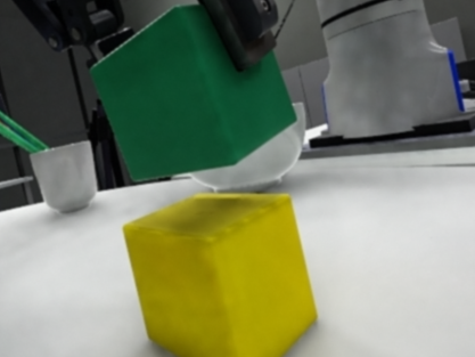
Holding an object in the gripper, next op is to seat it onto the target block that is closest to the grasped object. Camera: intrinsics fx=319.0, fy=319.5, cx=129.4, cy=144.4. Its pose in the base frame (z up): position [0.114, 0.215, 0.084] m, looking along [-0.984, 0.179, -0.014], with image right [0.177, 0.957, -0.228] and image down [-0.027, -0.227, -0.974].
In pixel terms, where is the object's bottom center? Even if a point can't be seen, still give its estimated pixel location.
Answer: (213, 153)
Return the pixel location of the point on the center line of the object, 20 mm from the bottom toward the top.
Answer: (195, 106)
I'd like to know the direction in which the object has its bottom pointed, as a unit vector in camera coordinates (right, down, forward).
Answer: [0.36, 0.93, 0.05]
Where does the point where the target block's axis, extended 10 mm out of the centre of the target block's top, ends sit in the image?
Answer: (196, 185)
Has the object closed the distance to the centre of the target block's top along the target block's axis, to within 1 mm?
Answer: No
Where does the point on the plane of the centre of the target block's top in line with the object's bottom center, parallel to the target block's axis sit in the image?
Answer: (225, 205)
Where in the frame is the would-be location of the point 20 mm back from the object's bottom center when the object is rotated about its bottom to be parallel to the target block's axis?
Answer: (202, 104)
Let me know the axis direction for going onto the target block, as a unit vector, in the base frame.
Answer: [0.00, 0.00, -1.00]
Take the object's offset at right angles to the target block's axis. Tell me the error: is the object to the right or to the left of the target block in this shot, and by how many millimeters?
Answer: To the right, 9 millimeters
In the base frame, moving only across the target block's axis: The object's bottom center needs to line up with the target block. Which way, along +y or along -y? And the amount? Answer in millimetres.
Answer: 9 mm -y
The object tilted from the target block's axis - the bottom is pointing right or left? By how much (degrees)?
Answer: 7 degrees right
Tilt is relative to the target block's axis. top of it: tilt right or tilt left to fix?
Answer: right
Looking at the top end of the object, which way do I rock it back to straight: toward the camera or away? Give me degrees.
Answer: Away from the camera, 4°
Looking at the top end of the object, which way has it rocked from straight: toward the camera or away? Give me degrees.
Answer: Toward the camera, 4°
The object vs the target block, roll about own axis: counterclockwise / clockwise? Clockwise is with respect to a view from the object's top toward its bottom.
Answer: Counterclockwise
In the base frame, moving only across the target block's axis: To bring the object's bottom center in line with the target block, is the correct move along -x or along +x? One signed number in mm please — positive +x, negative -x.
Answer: -3
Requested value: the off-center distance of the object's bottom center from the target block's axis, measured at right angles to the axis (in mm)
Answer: 10
